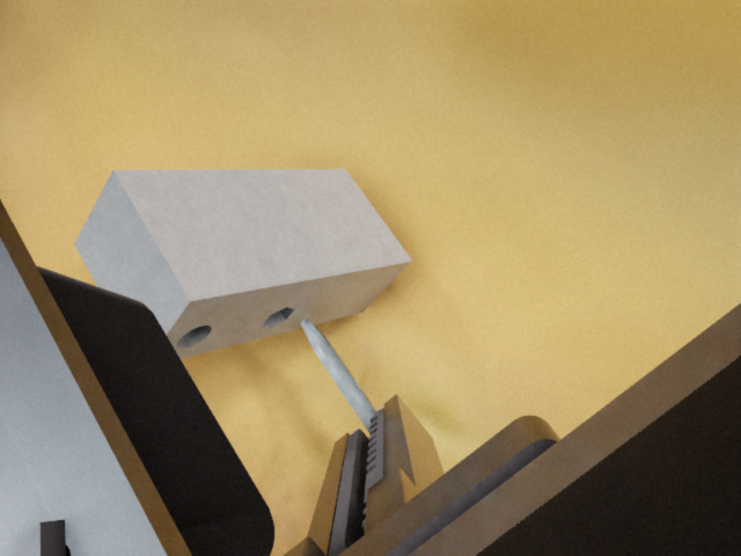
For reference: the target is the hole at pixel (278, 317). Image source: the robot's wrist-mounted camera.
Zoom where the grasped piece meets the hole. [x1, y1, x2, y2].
[230, 280, 380, 430]
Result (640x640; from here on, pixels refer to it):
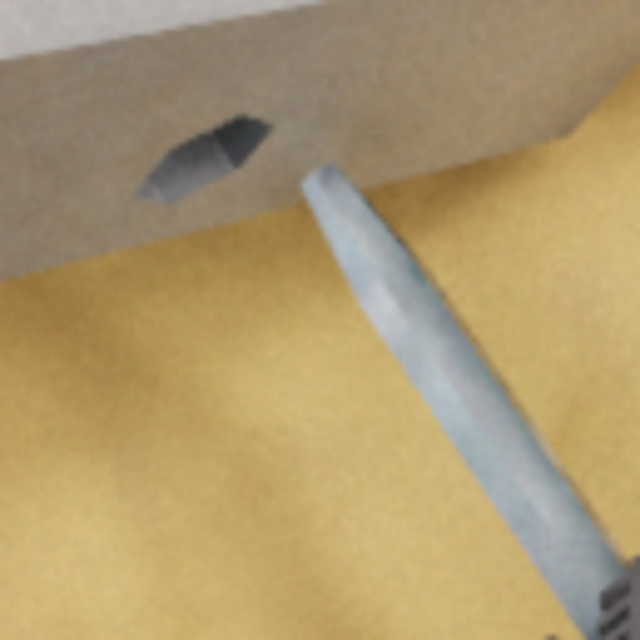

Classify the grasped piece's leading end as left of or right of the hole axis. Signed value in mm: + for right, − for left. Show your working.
Leading end at (319,176), hole at (204,160)
Gap along the axis ≈ 1.6 mm
Pushed straight in, it lands at (305,154)
Its miss has a component of 88.3 px right
Scale that way ≈ 18.56 px/mm
Offset = 88.3 / 18.56 = 4.8 mm
Answer: +4.8

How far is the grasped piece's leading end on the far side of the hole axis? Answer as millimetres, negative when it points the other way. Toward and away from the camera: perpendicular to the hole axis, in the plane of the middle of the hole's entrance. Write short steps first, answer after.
Leading end at (319,176), hole at (204,160)
Gap along the axis ≈ 1.6 mm
Pushed straight in, it lands at (305,154)
Its miss has a component of 48.7 px farther from the camera
Scale that way ≈ 6.07 px/mm
Offset = 48.7 / 6.07 = 8.0 mm
Answer: +8.0

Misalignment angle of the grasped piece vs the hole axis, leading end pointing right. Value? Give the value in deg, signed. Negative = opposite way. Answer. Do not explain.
-1

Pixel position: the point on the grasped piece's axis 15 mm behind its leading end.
(464,389)

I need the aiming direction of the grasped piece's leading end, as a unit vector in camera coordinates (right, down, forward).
[-0.55, -0.74, 0.39]

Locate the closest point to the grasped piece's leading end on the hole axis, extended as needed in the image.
(219,184)
